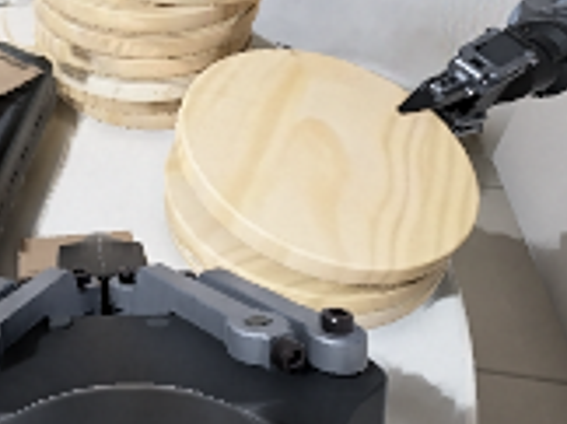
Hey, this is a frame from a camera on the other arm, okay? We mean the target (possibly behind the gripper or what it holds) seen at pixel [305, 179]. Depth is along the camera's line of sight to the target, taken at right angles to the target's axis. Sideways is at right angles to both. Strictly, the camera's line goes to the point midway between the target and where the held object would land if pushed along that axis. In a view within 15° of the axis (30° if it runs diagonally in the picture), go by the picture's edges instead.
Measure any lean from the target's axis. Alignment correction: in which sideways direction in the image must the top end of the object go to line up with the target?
Left
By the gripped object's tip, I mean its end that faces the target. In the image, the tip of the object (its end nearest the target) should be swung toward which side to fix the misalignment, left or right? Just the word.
right
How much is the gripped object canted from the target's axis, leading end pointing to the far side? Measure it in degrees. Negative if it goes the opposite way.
+1
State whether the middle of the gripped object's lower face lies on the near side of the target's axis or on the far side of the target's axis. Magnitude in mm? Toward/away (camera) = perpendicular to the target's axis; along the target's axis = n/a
Unclear from this view: probably between 10.0 mm to the near side and 6.0 mm to the far side. I'd look again from closer, or from another side.
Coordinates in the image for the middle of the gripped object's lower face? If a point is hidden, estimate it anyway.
(316, 160)
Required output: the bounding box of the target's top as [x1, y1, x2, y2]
[164, 95, 459, 296]
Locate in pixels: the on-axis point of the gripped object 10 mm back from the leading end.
(321, 150)
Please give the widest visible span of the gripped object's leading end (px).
306 px
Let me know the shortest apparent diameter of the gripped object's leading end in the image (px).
194 px
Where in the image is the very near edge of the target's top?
(275, 286)
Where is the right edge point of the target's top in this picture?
(459, 221)
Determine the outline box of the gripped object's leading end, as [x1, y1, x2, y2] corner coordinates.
[175, 67, 464, 286]
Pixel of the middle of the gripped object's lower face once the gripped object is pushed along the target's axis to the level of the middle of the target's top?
(311, 179)
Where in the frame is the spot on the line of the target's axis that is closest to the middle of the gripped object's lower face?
(310, 160)
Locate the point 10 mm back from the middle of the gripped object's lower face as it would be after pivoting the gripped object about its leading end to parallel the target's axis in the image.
(319, 149)
